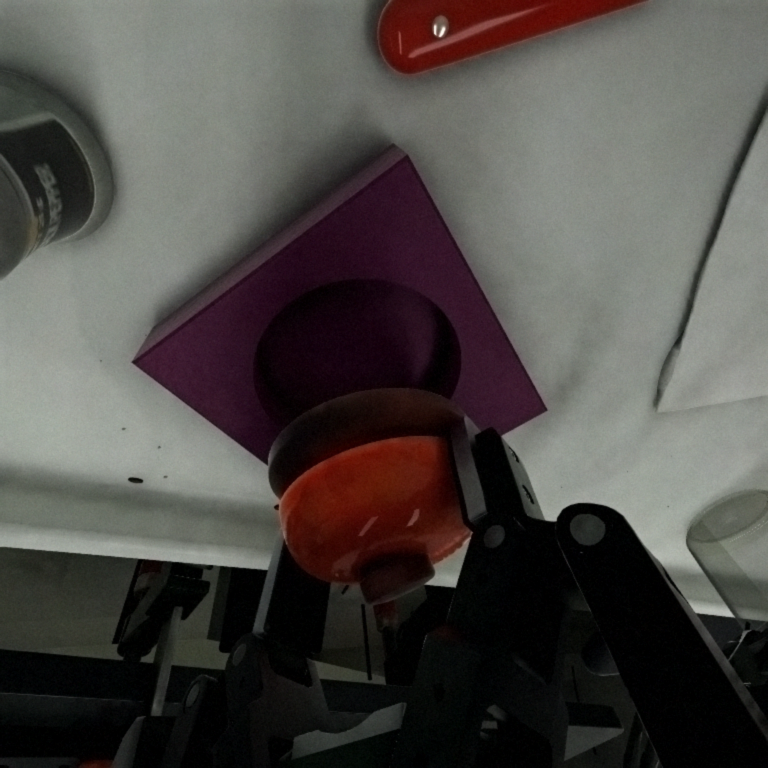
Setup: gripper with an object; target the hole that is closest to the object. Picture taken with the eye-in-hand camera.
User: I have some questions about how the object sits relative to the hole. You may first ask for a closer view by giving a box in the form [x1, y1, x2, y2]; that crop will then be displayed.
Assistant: [140, 150, 600, 610]
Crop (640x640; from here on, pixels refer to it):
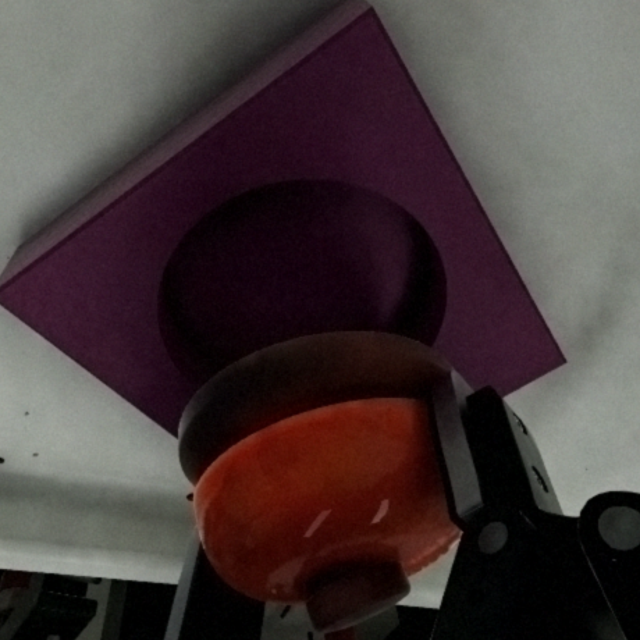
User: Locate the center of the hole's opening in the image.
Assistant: (306, 316)
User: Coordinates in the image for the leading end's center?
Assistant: (323, 424)
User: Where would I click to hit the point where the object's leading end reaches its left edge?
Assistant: (183, 453)
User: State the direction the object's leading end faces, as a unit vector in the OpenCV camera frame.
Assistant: [-0.19, -0.74, 0.65]
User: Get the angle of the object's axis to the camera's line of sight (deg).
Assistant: 58 degrees
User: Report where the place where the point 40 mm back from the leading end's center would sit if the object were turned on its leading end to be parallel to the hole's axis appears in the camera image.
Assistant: (348, 566)
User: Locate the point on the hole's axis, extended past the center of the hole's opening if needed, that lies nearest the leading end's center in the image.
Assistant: (315, 363)
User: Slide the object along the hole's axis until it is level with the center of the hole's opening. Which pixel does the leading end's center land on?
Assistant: (315, 375)
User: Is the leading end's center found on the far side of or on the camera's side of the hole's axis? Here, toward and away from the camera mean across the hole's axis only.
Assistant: far side
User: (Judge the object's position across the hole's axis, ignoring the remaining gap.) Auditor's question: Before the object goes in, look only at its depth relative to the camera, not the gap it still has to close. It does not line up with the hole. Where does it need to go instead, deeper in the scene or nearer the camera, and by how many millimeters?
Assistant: Nearer the camera, 20 mm
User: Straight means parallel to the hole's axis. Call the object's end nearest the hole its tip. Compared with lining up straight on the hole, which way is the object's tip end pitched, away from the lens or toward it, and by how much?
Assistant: Toward the lens, 13°
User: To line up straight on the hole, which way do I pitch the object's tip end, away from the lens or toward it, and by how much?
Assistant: Away from the lens, 13°
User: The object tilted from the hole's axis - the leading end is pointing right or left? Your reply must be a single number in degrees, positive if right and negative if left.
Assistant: -1
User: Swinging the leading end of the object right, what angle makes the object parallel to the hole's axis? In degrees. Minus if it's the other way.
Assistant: 1
